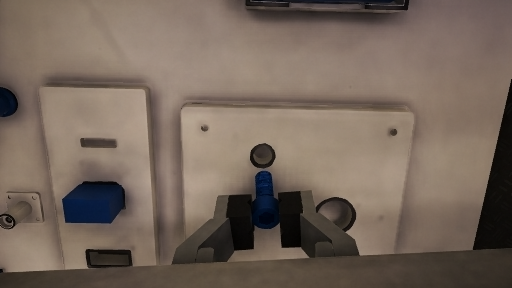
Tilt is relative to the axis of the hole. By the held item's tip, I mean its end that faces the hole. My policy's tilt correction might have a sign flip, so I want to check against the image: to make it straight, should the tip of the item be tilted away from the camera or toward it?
The tip should be tilted away from the camera.
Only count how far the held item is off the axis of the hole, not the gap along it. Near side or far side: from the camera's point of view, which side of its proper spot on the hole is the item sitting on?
Far side
